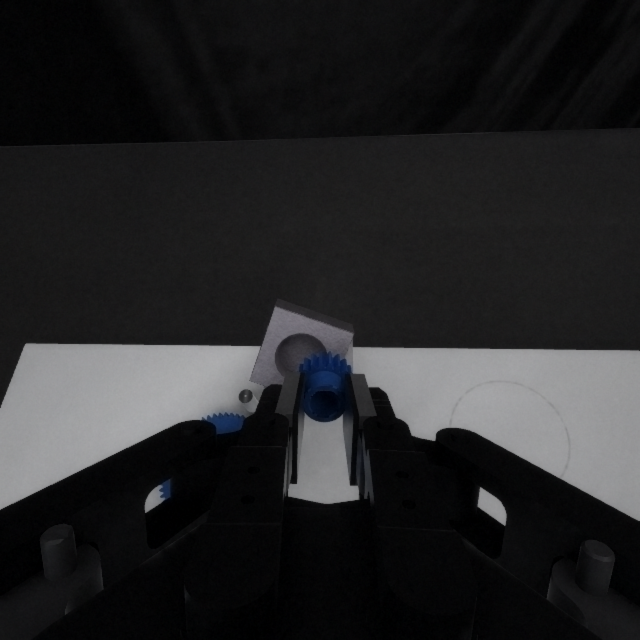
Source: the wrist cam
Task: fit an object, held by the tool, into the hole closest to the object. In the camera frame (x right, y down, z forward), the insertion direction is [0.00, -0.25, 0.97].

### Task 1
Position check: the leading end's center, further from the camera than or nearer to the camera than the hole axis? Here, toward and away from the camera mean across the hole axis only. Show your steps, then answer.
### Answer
Leading end at (324, 376), hole at (301, 358)
Gap along the axis ≈ 21.7 mm
Pushed straight in, it lands at (324, 358)
Its miss has a component of 1.8 px nearer to the camera
Scale that way ≈ 2.15 px/mm
Offset = 1.8 / 2.15 = 0.8 mm
Answer: nearer
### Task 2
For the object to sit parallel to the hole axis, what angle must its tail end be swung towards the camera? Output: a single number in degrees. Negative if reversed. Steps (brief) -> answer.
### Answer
If it were straight, the object would be seen about 22° from end-on
It's seen about 28° from end-on
Its tail end leans 28 - 22 = 6° further from the camera, so its leading end points nearer to the camera
Answer: +6
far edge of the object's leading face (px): (323, 401)
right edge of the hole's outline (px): (327, 360)
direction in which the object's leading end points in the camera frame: [0.01, -0.35, 0.94]
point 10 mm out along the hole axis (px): (300, 366)
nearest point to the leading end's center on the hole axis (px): (298, 377)
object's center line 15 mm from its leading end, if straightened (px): (324, 392)
